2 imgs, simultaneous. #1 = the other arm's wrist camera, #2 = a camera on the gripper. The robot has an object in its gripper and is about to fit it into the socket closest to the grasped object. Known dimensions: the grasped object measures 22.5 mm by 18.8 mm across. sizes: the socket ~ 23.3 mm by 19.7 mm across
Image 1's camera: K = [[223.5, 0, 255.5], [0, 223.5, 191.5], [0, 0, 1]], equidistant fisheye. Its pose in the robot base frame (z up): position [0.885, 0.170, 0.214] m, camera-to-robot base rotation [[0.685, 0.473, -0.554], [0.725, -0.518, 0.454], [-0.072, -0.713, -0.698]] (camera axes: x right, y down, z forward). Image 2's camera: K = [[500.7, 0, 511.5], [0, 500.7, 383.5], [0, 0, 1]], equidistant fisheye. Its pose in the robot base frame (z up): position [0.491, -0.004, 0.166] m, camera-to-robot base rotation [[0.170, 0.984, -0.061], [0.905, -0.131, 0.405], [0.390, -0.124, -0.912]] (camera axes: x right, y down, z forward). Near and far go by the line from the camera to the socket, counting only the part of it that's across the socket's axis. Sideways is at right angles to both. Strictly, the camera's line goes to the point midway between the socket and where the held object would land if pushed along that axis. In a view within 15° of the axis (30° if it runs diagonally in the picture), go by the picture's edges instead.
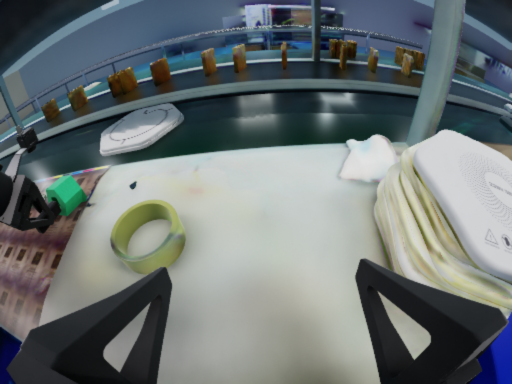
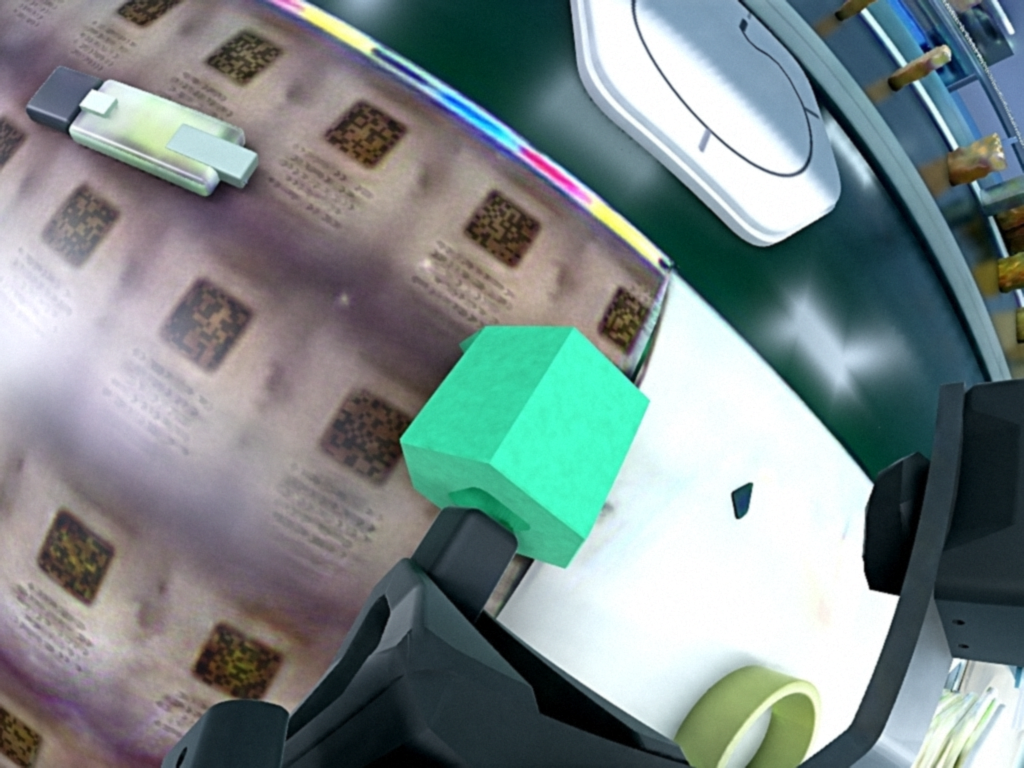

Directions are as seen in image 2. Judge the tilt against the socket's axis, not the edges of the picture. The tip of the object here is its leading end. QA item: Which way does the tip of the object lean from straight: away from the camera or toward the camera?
The tip leans 5° toward the camera.
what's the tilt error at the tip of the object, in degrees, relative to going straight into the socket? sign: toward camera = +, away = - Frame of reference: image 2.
+5°
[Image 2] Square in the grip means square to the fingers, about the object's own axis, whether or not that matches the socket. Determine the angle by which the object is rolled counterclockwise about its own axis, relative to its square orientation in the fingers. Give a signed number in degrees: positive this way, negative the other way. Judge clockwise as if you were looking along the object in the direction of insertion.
1
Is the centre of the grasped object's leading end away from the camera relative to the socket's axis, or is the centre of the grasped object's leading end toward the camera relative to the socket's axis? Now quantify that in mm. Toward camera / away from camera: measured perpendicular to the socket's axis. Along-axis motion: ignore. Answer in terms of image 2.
4.2 mm away
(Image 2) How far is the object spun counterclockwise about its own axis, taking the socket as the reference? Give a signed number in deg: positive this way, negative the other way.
-4
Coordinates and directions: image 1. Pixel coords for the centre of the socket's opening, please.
(56, 202)
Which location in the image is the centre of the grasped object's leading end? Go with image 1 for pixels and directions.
(57, 205)
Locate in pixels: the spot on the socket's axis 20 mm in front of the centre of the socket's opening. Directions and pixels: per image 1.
(48, 209)
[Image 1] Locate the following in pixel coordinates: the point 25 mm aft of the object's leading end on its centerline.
(48, 215)
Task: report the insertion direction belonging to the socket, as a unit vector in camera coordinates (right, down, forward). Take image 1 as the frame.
[0.10, -0.54, 0.84]
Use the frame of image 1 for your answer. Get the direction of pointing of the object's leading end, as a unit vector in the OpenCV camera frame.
[0.06, -0.61, 0.79]
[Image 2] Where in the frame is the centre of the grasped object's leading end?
(484, 519)
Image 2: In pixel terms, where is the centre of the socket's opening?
(487, 511)
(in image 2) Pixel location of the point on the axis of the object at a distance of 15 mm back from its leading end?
(456, 565)
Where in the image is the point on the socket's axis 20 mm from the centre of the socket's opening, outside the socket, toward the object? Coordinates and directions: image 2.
(449, 572)
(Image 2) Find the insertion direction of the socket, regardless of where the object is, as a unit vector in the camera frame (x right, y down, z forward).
[0.47, -0.71, 0.52]
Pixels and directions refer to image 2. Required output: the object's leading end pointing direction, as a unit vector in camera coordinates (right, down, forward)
[0.48, -0.75, 0.45]
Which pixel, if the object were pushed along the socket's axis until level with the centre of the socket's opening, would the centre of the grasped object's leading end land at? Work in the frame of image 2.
(486, 515)
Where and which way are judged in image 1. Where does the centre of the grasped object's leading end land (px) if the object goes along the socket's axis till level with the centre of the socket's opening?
(57, 204)
